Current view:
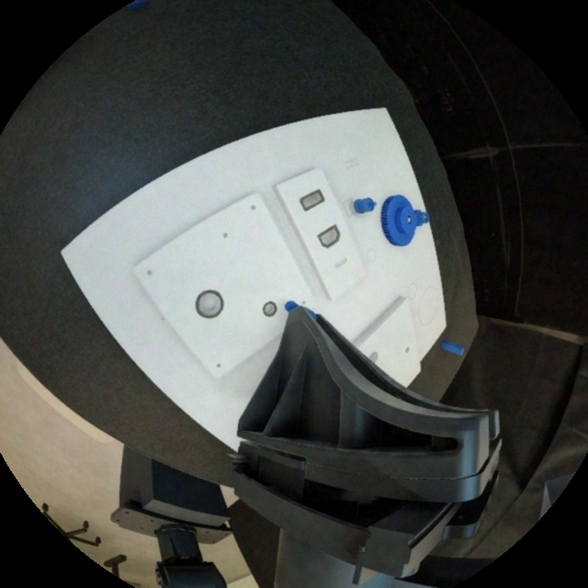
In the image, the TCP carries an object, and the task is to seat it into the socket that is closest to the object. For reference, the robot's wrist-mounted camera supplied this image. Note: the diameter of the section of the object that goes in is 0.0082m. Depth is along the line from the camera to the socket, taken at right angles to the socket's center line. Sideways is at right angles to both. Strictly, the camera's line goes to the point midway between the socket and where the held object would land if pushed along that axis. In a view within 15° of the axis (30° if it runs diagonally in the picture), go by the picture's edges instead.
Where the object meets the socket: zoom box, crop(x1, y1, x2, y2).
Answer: crop(220, 230, 320, 330)
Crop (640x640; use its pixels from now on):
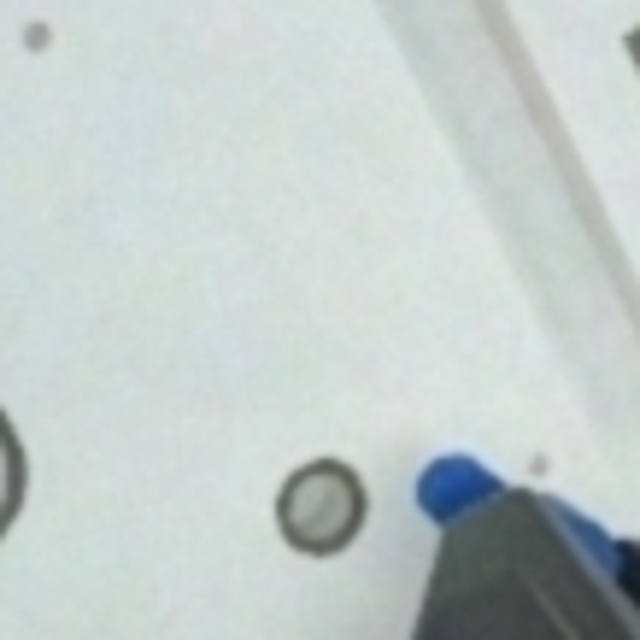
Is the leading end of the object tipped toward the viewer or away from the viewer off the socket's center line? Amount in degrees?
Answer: Can't tell exactly from this view: somewhere between 29° toward and 5° away. I'd look again from closer, or from another side.
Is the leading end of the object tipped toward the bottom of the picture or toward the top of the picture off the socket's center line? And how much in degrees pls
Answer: Hard to tell from this view: probably between 28° up and 2° down. A closer look or another angle would help.
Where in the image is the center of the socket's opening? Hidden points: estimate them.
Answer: (322, 508)
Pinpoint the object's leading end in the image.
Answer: (449, 486)
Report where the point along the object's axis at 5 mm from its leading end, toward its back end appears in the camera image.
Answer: (467, 501)
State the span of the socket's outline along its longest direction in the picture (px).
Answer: 69
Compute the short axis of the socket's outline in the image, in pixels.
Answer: 62
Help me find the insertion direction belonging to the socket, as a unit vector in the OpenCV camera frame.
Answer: [-0.46, -0.18, 0.87]
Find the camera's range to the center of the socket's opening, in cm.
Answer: 18.8 cm
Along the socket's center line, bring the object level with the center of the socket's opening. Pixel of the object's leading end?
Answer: (357, 440)
